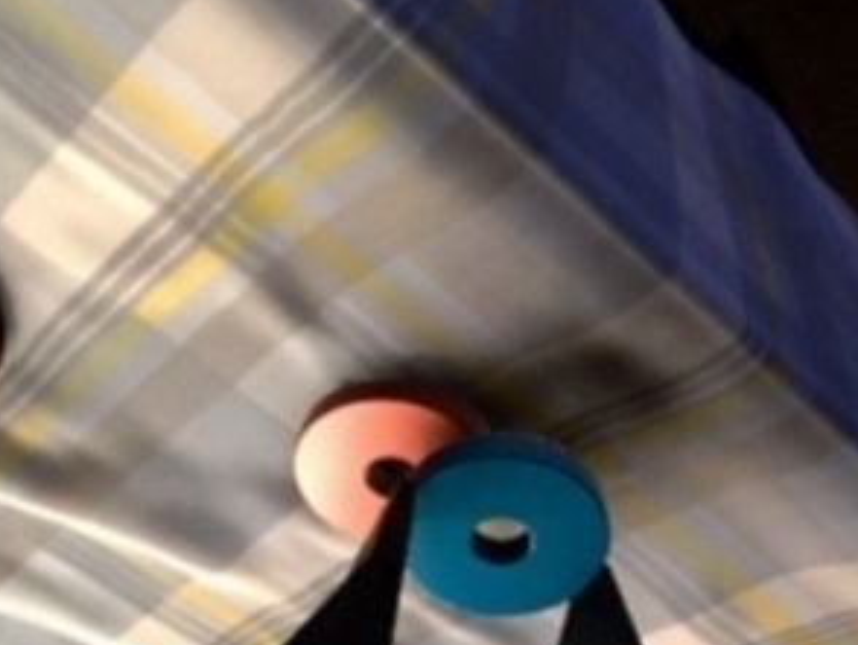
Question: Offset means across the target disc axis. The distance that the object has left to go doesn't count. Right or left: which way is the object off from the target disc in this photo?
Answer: It's off to the right.

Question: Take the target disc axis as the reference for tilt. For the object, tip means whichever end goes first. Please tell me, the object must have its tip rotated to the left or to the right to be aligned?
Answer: To the right.

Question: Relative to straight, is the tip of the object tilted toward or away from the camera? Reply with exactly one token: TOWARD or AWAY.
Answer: AWAY

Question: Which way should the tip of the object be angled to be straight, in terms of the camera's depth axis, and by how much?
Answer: Toward the camera, 5°

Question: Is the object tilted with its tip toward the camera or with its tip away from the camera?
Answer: It's tilted 5° with its tip away from the camera.
